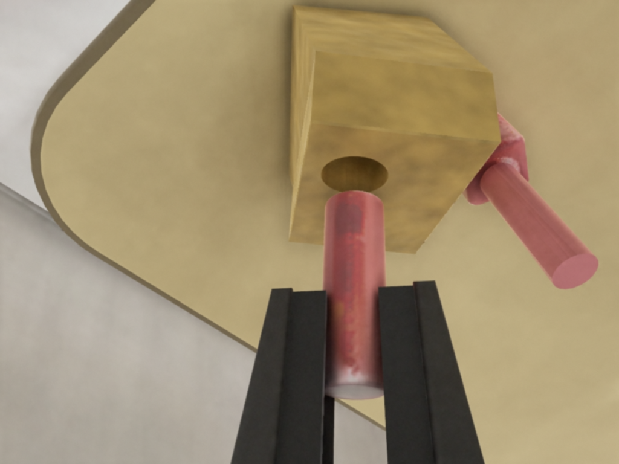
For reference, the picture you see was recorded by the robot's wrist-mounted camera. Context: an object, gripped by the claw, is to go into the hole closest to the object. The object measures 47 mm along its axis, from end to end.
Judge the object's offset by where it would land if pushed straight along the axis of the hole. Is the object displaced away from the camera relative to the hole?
Yes
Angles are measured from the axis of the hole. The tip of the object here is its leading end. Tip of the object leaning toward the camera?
No
